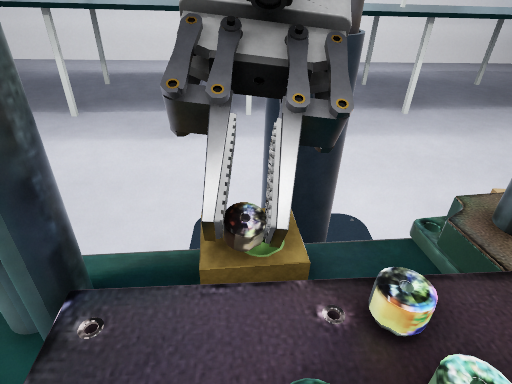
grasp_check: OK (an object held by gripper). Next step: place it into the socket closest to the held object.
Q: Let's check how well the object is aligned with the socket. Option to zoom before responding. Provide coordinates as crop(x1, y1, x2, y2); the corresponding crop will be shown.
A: crop(160, 150, 320, 310)
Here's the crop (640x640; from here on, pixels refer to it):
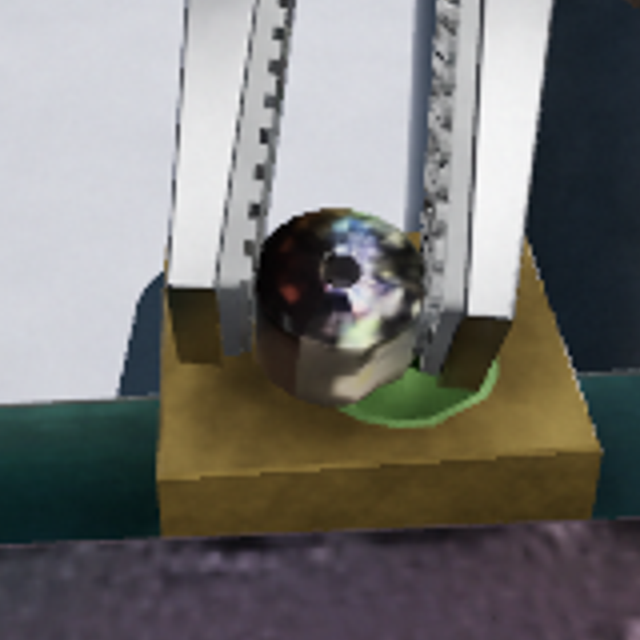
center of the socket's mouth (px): (401, 359)
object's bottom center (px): (330, 357)
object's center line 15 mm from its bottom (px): (340, 279)
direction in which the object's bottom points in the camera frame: [-0.10, 0.66, 0.74]
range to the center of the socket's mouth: 16.0 cm
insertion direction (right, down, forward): [-0.03, 0.84, 0.54]
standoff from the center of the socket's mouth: 4 mm
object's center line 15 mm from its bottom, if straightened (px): (331, 252)
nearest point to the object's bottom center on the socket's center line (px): (403, 333)
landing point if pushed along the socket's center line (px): (330, 382)
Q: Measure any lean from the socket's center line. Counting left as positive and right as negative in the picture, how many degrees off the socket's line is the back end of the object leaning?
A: -4°
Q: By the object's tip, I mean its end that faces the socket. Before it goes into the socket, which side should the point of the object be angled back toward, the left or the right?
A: It should be angled back toward the right.
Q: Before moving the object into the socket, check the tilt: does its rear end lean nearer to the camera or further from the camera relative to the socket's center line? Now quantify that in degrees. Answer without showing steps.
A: nearer, 16 degrees
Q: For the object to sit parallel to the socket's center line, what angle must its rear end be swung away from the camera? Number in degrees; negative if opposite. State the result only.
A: +16
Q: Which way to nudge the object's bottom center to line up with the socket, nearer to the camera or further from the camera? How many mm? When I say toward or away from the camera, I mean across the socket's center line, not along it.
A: further, 5 mm
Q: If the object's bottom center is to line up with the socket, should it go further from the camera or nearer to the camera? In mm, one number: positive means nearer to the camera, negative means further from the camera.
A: -5
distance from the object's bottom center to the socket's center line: 10 mm
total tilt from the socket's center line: 16 degrees
